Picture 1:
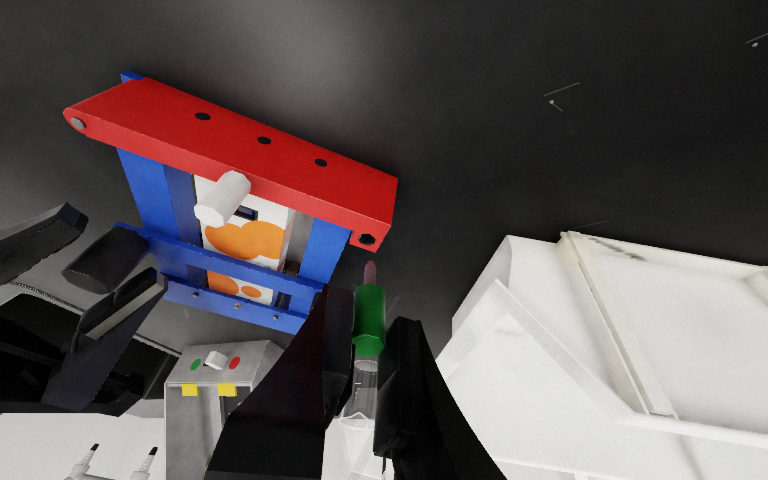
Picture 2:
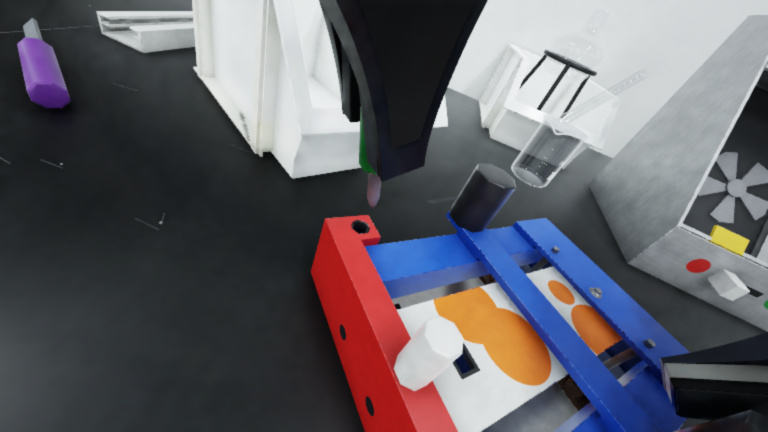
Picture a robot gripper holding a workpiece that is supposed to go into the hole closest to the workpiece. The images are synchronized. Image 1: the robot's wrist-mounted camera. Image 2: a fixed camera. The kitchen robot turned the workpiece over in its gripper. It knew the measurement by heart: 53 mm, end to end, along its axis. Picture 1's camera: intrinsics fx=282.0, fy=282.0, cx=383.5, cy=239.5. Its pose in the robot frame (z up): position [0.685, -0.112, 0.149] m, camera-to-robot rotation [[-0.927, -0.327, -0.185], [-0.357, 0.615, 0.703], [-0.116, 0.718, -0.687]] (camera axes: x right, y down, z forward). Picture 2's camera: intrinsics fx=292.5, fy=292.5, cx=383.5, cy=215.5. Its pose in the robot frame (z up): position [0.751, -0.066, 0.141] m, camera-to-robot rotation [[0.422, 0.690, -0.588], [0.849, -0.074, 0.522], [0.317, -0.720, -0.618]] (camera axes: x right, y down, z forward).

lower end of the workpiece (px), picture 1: (370, 262)
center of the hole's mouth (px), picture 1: (366, 239)
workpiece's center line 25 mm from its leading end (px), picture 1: (369, 295)
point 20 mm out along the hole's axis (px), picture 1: (360, 268)
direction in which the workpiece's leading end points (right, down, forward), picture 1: [0.00, -0.56, 0.83]
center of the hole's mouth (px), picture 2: (360, 226)
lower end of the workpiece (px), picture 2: (372, 205)
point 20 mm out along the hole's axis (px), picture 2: (372, 195)
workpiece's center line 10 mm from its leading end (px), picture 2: (373, 189)
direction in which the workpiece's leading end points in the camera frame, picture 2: [-0.09, 0.70, 0.71]
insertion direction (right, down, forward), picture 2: [-0.32, 0.72, 0.62]
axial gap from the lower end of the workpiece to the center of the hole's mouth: 8.4 mm
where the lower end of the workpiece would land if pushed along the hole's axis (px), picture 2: (367, 217)
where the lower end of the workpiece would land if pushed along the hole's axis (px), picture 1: (373, 250)

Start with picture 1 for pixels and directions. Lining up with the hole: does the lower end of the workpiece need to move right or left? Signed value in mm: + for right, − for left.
-4.7

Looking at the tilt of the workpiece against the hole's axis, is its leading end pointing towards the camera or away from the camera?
away

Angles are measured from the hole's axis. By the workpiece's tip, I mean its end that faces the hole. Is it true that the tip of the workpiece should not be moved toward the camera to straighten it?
No

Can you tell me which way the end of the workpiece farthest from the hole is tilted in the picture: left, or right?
Right

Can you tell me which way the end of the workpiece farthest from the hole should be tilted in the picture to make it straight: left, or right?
Left

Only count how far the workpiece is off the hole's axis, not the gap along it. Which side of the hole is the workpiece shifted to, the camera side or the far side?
The far side, 7.7 mm.

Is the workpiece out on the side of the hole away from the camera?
Yes

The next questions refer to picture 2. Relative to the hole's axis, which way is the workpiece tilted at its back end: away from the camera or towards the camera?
towards

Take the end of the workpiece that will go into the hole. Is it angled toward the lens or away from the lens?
Away from the lens
